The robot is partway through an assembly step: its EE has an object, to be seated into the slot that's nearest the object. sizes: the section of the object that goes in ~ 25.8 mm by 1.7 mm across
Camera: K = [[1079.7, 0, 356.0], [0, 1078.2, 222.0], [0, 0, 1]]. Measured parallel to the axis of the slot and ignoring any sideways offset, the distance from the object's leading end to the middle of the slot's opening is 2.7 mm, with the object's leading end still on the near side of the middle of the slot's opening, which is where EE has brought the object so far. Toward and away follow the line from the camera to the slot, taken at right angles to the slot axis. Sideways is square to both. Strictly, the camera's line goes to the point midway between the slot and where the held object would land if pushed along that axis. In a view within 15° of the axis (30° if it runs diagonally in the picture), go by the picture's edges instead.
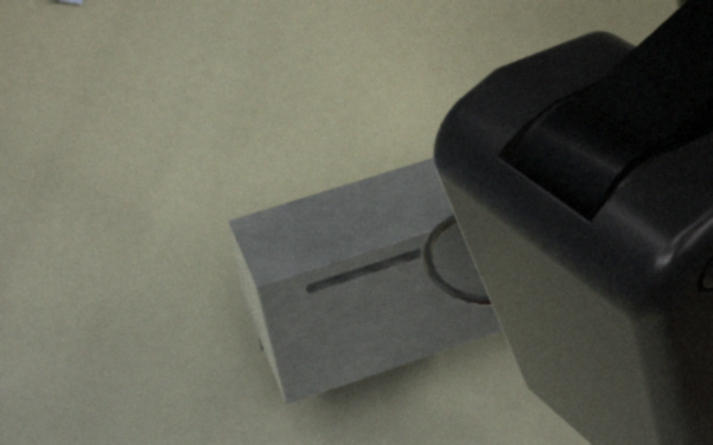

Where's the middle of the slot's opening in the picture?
(364, 270)
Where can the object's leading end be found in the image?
(440, 222)
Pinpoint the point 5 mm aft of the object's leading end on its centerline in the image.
(458, 235)
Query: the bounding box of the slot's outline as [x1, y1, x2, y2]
[305, 247, 423, 294]
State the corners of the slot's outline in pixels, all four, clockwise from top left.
(305, 285), (422, 247), (423, 256), (307, 294)
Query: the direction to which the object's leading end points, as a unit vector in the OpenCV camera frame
[-0.67, -0.51, 0.54]
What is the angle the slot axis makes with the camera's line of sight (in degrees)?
40 degrees
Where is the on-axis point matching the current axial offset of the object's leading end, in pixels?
(369, 278)
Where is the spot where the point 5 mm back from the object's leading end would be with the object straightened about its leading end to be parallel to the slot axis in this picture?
(450, 235)
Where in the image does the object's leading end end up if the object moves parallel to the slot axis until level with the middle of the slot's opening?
(436, 216)
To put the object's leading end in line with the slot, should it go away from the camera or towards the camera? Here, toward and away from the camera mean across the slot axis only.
away
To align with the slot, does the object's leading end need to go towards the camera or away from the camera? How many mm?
away, 2.2 mm
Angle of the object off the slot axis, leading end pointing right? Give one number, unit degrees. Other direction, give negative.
-18
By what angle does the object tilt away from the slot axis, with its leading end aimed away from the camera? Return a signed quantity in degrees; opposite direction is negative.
-18
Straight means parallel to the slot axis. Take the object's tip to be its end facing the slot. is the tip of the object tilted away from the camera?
no
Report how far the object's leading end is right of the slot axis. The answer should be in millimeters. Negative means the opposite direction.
19.0
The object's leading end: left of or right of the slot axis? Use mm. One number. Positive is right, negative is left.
19.0
